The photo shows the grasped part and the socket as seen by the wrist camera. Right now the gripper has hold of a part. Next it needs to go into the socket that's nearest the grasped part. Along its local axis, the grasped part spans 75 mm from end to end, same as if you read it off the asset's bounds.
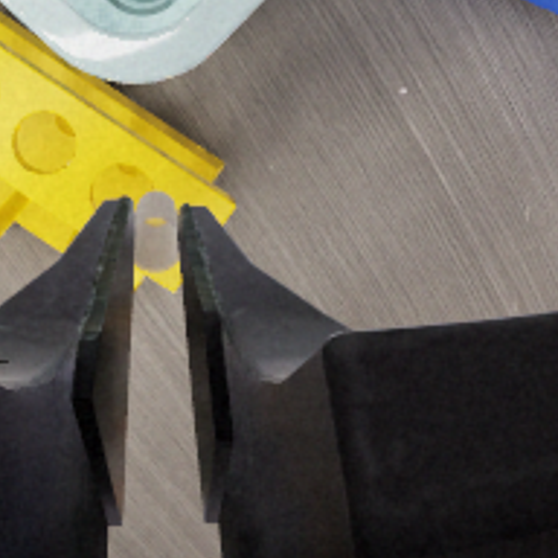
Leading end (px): [156, 207]
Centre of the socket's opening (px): [121, 195]
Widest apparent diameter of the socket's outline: 64 px
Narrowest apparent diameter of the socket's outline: 62 px
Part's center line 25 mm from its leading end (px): [156, 216]
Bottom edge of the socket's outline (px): [122, 226]
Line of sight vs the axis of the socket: 13 degrees
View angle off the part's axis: 6 degrees

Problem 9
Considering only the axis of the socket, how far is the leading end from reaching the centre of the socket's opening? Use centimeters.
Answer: Unclear from nearly end-on: roughly 0.70 to 3.30 cm. A look from the side would help.
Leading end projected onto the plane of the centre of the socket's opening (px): [157, 191]
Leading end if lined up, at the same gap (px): [117, 212]

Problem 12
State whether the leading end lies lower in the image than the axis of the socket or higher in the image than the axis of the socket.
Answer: Higher

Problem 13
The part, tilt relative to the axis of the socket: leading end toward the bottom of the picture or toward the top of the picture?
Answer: Down

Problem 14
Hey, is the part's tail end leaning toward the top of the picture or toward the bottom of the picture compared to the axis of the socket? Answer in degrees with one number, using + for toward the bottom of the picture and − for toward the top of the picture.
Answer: -8
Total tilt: 8 degrees
